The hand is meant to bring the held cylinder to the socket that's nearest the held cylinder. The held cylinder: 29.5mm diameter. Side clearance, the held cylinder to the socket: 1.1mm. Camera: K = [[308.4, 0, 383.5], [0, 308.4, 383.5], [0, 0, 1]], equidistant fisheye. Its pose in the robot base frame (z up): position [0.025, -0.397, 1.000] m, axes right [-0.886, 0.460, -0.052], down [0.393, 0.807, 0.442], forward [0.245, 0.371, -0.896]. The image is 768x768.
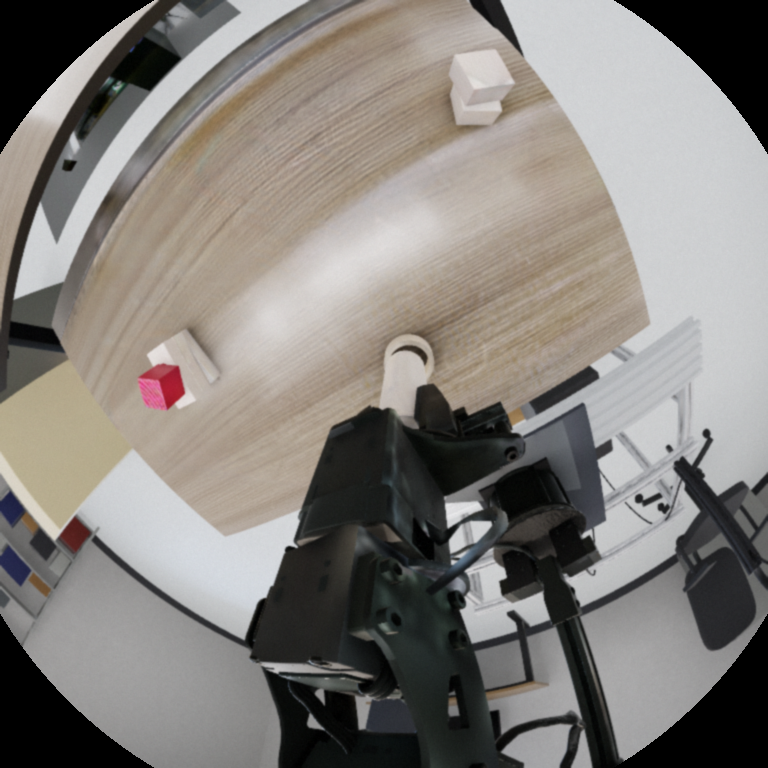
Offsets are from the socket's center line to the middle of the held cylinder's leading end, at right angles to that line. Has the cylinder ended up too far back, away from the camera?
No
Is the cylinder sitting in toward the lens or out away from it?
in
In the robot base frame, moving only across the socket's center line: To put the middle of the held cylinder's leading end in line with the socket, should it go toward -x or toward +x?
-x
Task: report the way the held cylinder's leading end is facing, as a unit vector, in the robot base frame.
[-0.01, 0.02, -1.00]
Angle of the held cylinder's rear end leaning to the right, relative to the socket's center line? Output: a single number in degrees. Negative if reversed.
-1
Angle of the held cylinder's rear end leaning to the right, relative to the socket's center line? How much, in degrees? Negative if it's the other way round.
-1
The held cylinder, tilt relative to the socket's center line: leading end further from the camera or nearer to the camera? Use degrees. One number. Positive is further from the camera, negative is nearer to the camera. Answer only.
+1
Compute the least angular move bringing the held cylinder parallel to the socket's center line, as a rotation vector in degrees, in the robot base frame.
[-1, 0, 0]
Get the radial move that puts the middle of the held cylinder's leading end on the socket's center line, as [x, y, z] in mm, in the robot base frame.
[-2.1, 3.6, 0.0]
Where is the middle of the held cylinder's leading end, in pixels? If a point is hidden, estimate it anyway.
(405, 368)
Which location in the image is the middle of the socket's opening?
(409, 364)
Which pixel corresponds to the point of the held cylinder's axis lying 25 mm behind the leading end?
(404, 382)
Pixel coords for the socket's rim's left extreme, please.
(388, 365)
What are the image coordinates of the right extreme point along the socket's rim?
(429, 363)
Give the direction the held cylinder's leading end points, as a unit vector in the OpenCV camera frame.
[0.07, -0.43, 0.90]
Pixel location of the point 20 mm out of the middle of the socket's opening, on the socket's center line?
(409, 374)
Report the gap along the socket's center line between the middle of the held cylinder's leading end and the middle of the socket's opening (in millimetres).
15 mm
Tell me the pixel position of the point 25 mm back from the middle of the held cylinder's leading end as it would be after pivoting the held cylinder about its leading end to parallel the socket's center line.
(405, 383)
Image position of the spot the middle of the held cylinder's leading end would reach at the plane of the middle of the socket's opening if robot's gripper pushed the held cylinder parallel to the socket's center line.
(404, 361)
